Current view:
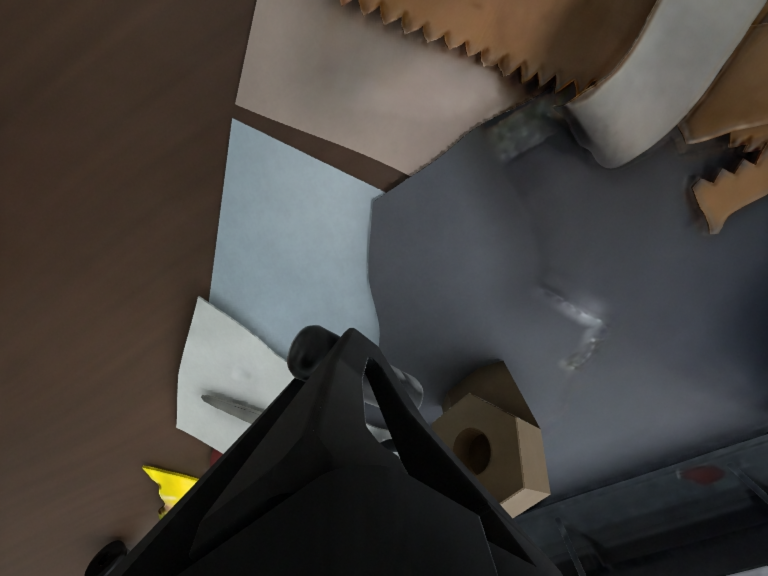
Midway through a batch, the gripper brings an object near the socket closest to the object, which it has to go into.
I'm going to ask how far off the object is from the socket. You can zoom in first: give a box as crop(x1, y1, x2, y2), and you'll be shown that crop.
crop(310, 290, 500, 480)
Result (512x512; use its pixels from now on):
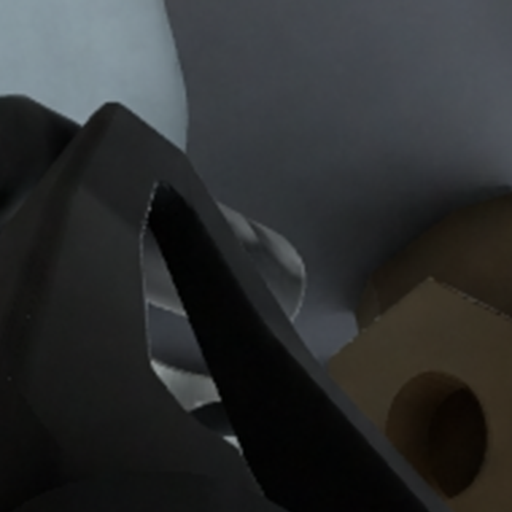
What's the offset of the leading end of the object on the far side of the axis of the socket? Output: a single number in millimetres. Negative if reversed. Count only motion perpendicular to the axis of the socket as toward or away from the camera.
13.8
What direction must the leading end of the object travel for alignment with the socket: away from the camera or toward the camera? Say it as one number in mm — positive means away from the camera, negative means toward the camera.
-13.8
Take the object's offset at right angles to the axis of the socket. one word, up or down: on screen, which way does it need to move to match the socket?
down
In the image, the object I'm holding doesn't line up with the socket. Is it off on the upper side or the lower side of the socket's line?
upper
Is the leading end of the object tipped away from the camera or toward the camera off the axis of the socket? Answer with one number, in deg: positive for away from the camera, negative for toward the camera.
3.6
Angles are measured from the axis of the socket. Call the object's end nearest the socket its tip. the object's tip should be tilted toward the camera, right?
yes
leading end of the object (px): (272, 291)
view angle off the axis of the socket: 31.4 degrees
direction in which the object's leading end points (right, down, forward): [0.64, 0.47, 0.61]
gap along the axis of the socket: 31.0 mm
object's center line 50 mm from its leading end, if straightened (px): (18, 188)
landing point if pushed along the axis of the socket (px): (383, 336)
